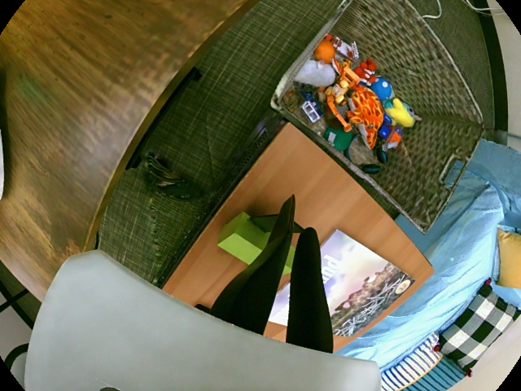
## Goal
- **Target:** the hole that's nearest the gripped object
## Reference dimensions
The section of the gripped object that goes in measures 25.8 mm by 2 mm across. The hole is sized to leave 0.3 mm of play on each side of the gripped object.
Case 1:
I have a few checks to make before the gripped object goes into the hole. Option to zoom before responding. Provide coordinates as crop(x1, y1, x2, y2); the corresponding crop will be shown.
crop(230, 160, 330, 260)
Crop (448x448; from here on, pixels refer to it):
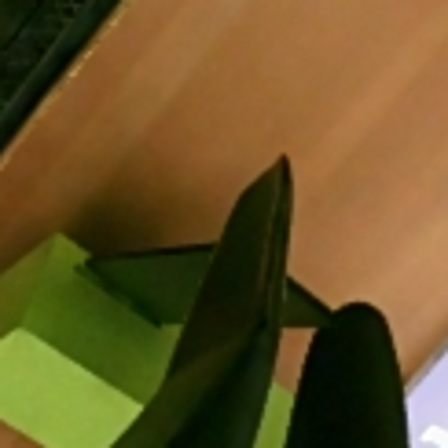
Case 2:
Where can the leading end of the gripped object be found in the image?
(124, 291)
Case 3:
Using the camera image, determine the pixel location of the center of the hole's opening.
(119, 297)
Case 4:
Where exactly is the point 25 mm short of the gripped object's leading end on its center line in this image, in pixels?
(176, 290)
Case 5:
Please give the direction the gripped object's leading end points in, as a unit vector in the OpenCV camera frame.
[-0.44, 0.14, 0.89]
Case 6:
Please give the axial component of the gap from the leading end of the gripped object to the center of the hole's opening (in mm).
2.0
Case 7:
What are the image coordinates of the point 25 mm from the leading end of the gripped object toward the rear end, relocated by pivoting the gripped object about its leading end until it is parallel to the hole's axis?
(194, 245)
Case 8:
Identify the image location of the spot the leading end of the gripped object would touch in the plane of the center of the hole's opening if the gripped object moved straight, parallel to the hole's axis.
(119, 295)
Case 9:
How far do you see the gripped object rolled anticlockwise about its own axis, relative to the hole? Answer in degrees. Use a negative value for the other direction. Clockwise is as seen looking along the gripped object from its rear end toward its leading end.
-1
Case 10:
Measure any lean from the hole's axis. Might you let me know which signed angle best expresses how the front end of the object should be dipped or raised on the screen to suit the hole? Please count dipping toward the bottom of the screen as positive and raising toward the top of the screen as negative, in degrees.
+13°
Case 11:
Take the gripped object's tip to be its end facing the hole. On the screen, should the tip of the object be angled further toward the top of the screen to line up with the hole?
No
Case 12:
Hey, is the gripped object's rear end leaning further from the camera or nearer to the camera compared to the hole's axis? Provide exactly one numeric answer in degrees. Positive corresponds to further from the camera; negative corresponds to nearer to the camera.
-24
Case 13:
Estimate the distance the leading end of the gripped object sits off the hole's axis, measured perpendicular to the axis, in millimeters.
0.6
